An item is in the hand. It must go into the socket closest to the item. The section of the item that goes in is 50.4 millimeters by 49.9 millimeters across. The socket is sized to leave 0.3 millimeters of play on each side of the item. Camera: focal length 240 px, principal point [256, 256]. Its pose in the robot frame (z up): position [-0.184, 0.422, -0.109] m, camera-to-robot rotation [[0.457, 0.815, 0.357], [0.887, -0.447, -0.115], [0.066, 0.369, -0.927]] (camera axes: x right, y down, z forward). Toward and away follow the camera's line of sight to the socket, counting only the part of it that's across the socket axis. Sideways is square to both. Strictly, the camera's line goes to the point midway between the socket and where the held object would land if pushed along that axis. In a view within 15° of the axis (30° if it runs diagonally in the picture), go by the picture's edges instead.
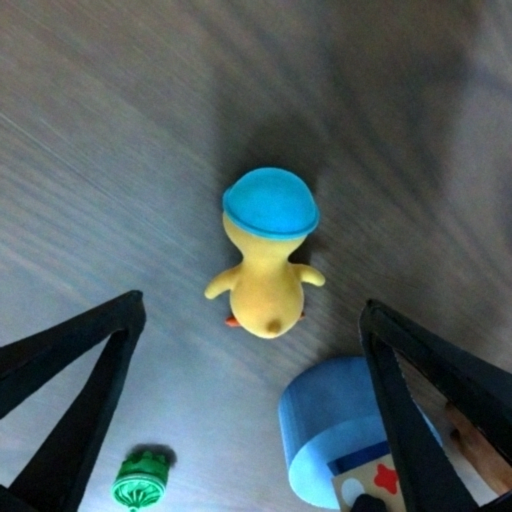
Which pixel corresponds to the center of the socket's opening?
[365, 468]

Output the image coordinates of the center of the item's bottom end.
[369, 480]

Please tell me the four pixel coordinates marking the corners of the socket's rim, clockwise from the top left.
[325, 463], [388, 439], [404, 472], [346, 493]

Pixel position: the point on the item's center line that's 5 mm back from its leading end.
[373, 488]

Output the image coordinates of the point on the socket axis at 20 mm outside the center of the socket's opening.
[379, 501]

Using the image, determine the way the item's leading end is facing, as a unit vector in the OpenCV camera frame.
[-0.10, -0.34, 0.94]

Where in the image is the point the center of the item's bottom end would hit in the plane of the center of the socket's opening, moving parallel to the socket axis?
[364, 468]

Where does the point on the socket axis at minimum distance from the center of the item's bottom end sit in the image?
[370, 480]

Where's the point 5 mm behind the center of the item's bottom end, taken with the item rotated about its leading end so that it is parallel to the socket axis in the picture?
[373, 489]

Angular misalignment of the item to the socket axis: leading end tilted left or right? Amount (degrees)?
left, 3°

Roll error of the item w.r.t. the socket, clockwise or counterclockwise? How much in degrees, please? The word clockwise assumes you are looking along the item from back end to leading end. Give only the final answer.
clockwise, 1°

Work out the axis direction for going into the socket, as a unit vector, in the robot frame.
[0.00, 0.00, -1.00]

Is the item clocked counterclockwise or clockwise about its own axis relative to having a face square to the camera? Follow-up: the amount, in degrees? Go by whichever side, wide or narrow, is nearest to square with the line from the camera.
counterclockwise, 3°

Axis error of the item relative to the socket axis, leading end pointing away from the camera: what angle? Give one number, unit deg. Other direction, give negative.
1

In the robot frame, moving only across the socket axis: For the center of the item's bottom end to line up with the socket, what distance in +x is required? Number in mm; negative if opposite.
-0.3

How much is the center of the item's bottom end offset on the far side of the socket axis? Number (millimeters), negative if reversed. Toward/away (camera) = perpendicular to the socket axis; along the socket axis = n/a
0.3

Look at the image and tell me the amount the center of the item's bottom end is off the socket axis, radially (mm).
1.0 mm

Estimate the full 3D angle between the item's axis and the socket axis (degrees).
3°
